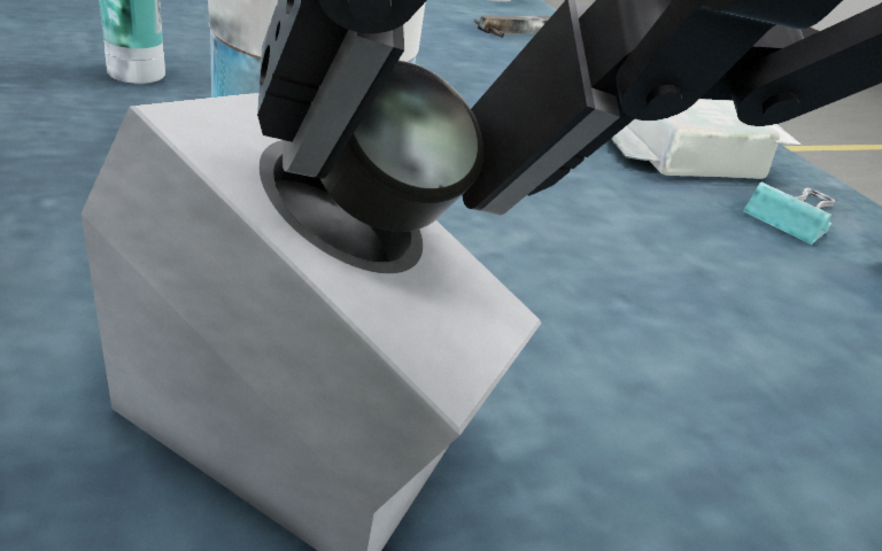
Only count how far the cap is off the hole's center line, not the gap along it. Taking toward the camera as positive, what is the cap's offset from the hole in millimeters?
-6.1 mm

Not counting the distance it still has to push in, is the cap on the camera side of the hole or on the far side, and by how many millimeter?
On the far side, 6.1 mm.

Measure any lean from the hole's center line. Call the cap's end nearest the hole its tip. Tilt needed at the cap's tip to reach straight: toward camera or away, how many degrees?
Toward, 26°

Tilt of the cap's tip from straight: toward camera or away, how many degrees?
Away, 26°

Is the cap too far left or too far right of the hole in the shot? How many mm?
Right, 1.7 mm

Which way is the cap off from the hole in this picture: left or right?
right
